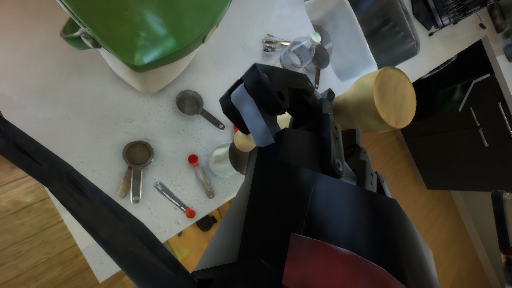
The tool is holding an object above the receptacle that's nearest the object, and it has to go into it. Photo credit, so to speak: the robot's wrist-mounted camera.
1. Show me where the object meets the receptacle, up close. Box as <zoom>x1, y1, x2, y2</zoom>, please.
<zoom>160, 80, 290, 210</zoom>
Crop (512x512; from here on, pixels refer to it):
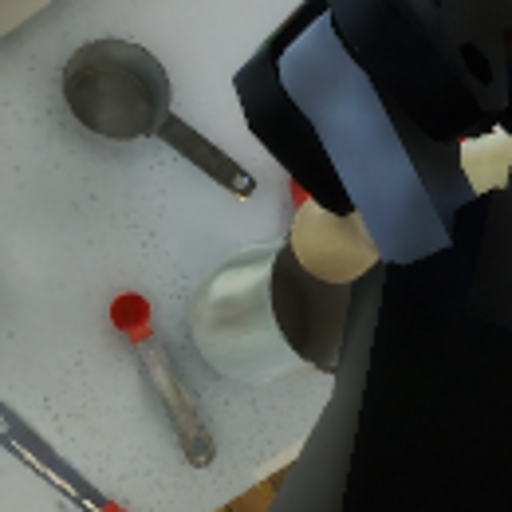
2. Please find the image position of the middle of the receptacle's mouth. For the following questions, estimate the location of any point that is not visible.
[350, 291]
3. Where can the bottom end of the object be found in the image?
[334, 237]
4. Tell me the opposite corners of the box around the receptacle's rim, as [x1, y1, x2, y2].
[270, 209, 423, 374]
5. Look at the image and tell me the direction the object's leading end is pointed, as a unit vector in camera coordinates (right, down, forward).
[-0.37, 0.08, 0.93]
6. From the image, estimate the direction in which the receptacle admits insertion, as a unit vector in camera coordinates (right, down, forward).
[-0.43, 0.15, 0.89]
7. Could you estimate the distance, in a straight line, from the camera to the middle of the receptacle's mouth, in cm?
39.3 cm
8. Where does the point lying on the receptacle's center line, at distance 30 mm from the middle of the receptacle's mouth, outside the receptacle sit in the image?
[378, 283]
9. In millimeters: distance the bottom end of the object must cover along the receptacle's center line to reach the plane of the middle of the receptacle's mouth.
Hard to tell at this size: probably 0 to 25 mm. A closer look would settle it.
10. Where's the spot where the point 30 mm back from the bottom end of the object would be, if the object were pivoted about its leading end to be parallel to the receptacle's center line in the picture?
[361, 225]
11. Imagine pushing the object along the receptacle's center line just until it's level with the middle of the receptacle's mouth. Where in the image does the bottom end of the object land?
[331, 238]
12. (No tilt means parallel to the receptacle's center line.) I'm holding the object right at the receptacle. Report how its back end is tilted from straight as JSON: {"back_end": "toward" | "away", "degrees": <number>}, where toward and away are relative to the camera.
{"back_end": "toward", "degrees": 5}
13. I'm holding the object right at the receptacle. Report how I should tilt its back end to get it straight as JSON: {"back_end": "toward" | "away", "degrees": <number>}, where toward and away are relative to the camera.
{"back_end": "away", "degrees": 5}
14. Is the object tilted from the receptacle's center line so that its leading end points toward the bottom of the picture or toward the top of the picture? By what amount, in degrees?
Up, 3°
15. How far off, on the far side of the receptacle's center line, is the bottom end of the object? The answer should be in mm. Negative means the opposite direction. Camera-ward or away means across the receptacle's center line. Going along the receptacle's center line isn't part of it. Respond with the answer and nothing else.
-0.1
